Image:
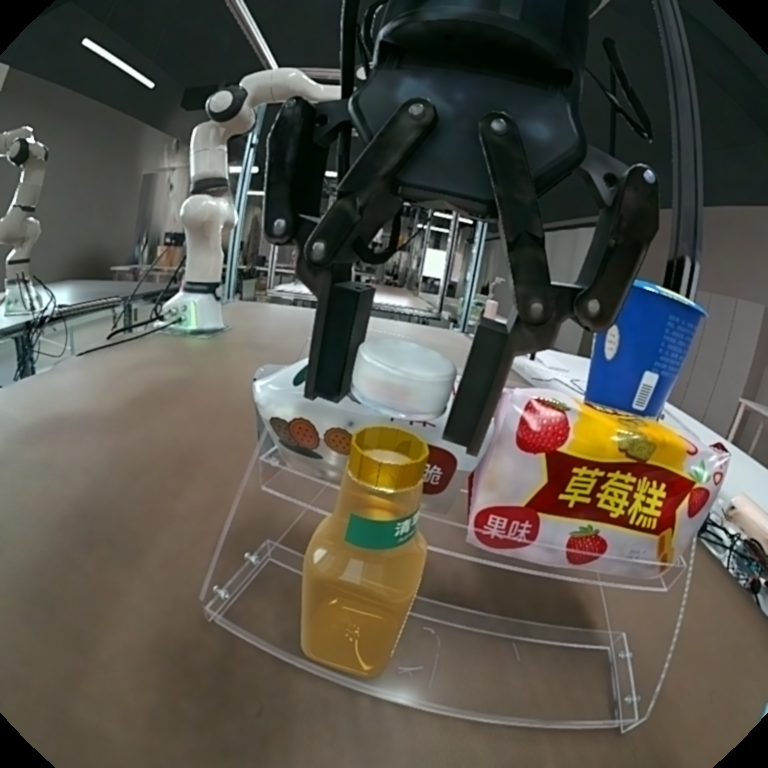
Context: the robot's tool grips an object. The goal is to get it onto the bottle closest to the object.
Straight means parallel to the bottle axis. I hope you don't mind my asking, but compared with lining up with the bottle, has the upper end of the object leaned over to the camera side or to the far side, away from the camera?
Camera side

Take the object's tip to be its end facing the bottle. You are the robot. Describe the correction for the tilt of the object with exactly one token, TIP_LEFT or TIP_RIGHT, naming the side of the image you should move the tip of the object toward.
TIP_RIGHT

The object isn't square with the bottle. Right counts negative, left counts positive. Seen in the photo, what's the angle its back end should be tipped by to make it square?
4°

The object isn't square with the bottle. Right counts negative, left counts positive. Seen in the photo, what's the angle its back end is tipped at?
-4°
